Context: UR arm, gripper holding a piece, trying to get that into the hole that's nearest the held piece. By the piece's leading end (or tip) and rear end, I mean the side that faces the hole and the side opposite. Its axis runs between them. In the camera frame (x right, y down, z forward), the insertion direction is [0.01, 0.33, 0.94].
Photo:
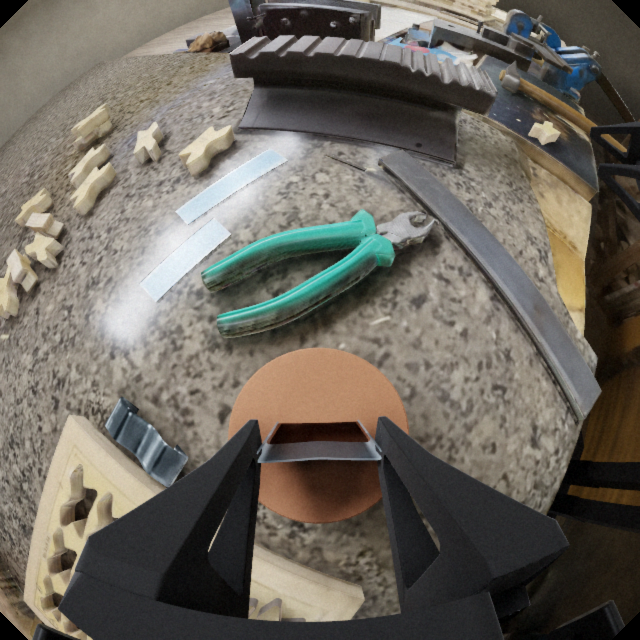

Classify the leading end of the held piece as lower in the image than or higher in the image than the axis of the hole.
Higher
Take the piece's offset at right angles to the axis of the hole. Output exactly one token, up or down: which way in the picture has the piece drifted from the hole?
up
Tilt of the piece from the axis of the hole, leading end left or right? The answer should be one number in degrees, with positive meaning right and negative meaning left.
-1
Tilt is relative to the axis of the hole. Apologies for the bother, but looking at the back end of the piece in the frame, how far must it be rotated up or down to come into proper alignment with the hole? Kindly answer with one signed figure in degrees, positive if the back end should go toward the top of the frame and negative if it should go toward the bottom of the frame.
+12°
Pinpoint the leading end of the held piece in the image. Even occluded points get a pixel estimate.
[318, 433]
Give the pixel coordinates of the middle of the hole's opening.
[318, 437]
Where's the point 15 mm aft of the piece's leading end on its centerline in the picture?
[318, 442]
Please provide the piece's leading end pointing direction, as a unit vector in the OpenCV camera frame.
[-0.02, 0.13, 0.99]
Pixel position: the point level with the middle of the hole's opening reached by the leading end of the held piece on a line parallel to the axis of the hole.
[318, 433]
